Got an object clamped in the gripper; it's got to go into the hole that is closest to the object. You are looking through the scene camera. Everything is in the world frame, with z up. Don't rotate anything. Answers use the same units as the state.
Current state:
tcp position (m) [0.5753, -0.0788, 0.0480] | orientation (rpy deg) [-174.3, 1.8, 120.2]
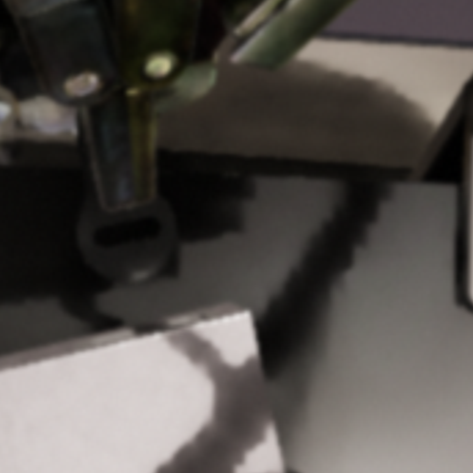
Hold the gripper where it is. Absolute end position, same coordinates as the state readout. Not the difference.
[0.5753, -0.0788, 0.0480]
